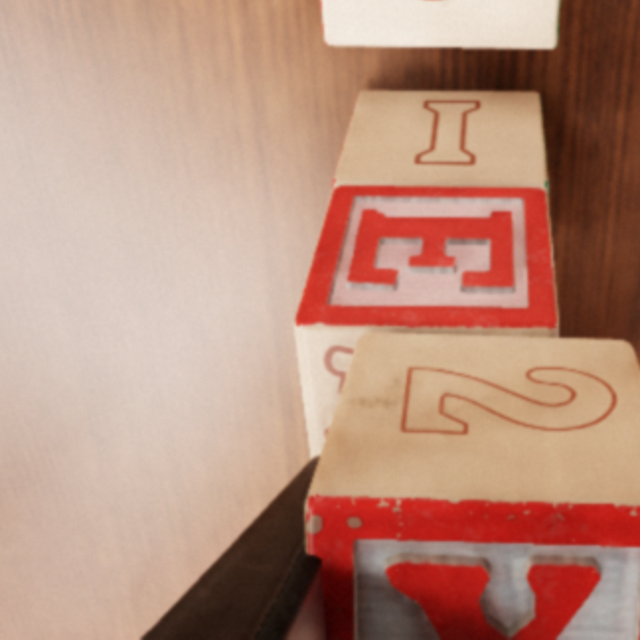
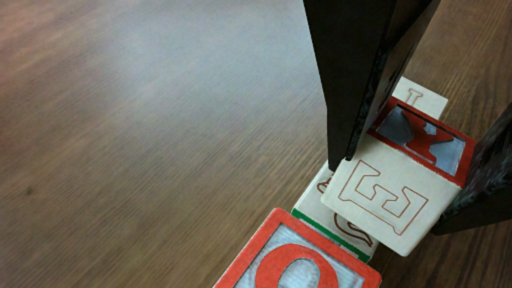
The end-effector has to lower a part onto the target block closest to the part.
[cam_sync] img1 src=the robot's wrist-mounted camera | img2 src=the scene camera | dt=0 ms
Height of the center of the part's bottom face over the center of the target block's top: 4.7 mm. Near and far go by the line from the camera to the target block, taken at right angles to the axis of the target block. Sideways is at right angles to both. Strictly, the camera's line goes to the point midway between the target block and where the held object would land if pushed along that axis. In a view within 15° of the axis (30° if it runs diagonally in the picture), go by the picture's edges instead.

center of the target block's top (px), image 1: (428, 425)
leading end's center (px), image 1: (491, 455)
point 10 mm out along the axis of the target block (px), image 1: (422, 495)
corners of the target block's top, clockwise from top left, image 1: (290, 324), (560, 327), (548, 513), (314, 510)
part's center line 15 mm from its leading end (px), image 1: (491, 542)
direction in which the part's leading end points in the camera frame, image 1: [0.00, -0.25, 0.97]
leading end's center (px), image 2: (375, 204)
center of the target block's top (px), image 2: (350, 199)
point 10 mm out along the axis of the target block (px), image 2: (360, 184)
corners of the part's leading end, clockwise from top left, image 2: (351, 160), (427, 206), (405, 259), (318, 202)
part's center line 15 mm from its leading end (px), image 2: (397, 172)
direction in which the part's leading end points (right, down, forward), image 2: [-0.27, 0.75, 0.60]
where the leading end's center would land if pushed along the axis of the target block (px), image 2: (370, 211)
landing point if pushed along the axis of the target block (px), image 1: (491, 424)

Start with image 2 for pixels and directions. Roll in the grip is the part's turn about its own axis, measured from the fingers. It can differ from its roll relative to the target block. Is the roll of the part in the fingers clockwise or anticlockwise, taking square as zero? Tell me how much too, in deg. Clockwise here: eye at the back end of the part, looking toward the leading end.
clockwise, 1°

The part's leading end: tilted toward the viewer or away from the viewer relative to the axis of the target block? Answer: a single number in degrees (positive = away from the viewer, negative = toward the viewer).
-16

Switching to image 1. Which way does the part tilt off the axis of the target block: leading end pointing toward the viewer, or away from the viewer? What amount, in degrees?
away, 16°

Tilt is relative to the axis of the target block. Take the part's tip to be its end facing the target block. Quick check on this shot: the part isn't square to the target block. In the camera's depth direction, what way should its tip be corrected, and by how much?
Toward the camera, 16°
